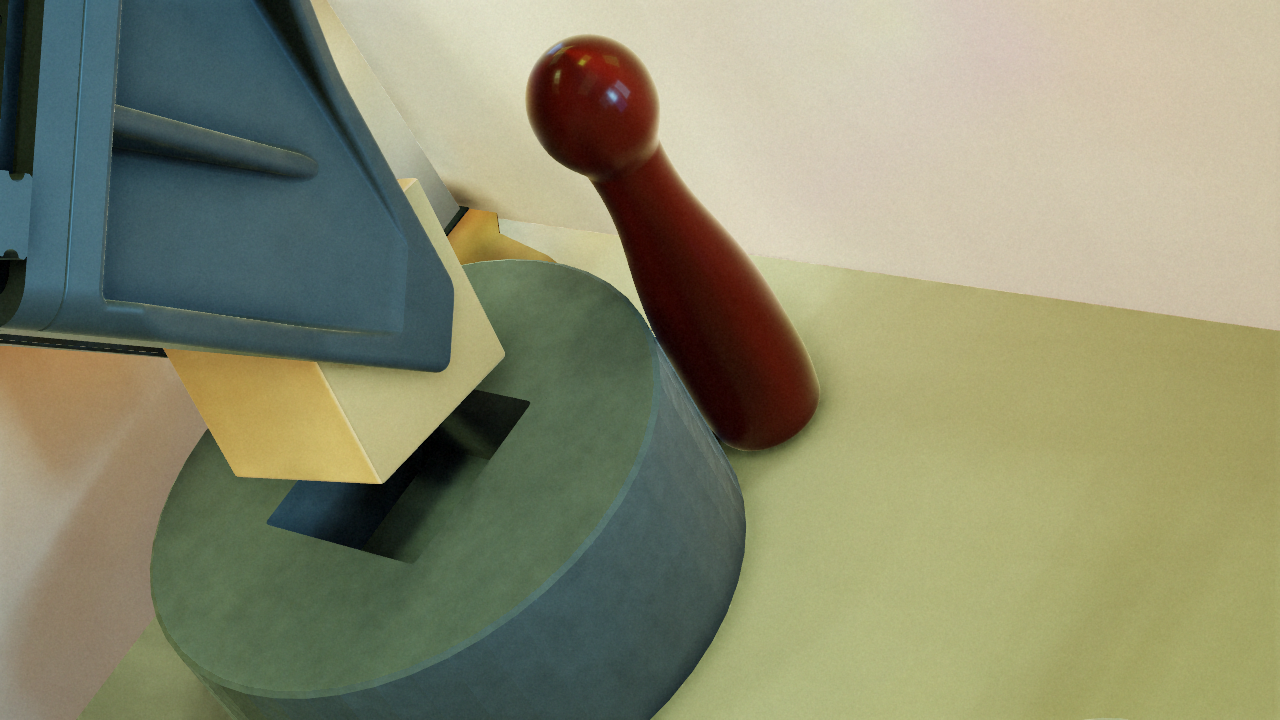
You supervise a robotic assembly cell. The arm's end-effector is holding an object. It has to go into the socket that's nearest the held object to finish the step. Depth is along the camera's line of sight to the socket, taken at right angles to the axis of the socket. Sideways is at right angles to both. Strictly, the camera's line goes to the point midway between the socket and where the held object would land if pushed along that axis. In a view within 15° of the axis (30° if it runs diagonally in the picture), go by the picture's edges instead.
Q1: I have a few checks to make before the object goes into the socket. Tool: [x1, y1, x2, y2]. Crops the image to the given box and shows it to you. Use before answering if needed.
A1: [70, 110, 630, 670]
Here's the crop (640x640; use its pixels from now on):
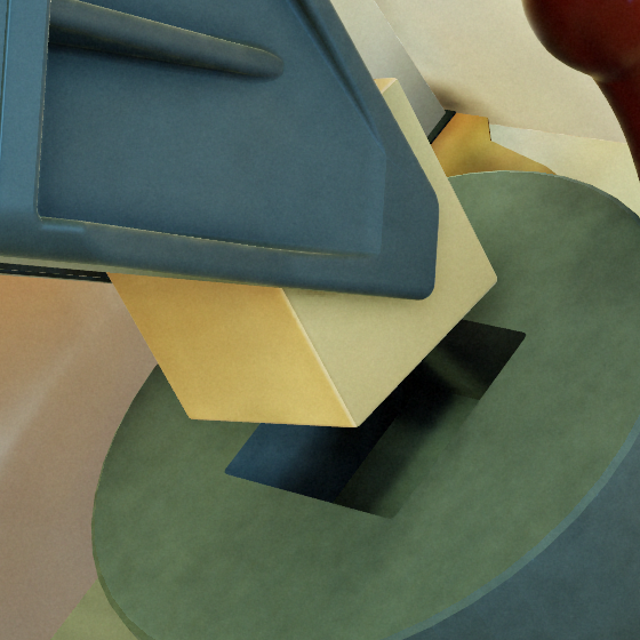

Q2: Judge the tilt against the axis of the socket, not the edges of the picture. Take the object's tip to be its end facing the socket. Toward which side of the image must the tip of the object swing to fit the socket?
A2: Right

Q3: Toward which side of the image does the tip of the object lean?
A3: Left

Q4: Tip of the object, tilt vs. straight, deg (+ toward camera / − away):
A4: 11.2°

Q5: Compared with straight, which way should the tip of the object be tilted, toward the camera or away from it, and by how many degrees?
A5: Away from the camera, 11.2°

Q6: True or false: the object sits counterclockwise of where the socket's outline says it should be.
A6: True.

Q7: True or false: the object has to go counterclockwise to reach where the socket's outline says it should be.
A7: False.

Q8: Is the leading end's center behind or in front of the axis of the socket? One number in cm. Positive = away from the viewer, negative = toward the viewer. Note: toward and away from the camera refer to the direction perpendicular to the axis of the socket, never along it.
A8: -0.27

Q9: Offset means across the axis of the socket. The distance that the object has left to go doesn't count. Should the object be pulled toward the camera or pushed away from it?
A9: pushed

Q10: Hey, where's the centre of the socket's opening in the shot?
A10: (374, 403)

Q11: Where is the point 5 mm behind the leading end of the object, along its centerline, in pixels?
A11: (326, 317)

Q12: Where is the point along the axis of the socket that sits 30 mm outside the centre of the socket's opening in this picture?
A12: (256, 239)

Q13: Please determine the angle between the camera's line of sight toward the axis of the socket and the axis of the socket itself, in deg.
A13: 52.4

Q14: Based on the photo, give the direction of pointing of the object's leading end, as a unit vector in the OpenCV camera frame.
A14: [0.38, 0.81, 0.45]

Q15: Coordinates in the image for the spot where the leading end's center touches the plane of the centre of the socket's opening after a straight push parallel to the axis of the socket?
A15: (387, 410)
